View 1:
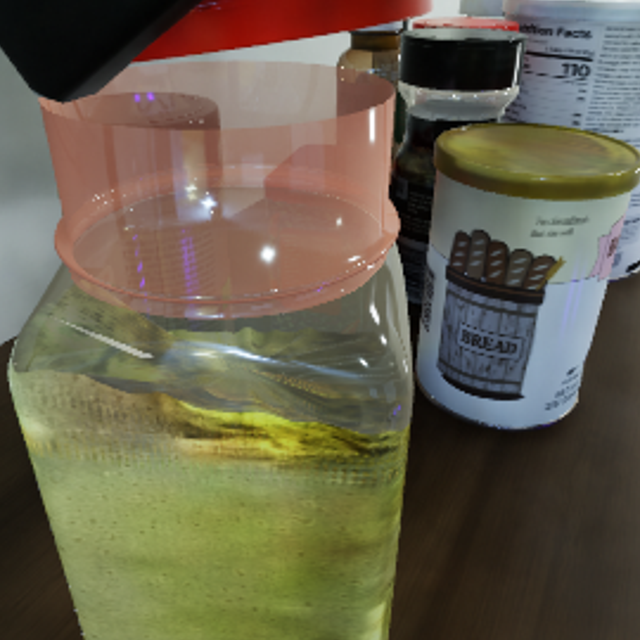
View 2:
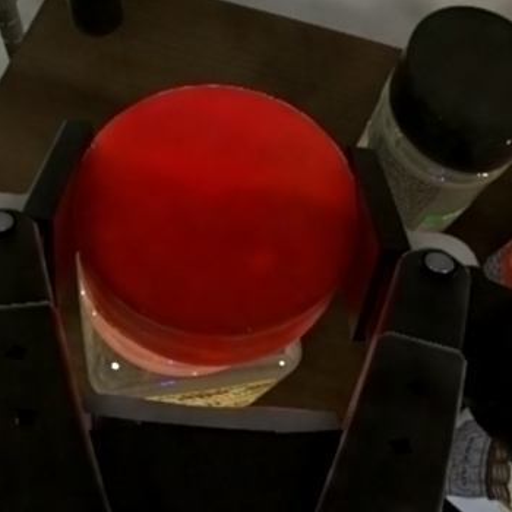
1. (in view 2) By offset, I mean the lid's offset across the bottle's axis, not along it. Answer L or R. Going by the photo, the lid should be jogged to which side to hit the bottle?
L

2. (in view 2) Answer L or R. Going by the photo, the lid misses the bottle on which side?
R

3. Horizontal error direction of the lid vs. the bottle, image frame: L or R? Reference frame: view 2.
R

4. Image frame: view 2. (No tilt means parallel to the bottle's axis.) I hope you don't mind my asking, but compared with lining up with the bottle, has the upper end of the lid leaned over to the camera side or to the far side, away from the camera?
Far side

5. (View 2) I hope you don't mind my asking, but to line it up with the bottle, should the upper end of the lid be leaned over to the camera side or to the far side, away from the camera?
Camera side

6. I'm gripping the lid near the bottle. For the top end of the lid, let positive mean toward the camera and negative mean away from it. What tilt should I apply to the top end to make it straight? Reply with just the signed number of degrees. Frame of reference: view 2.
8
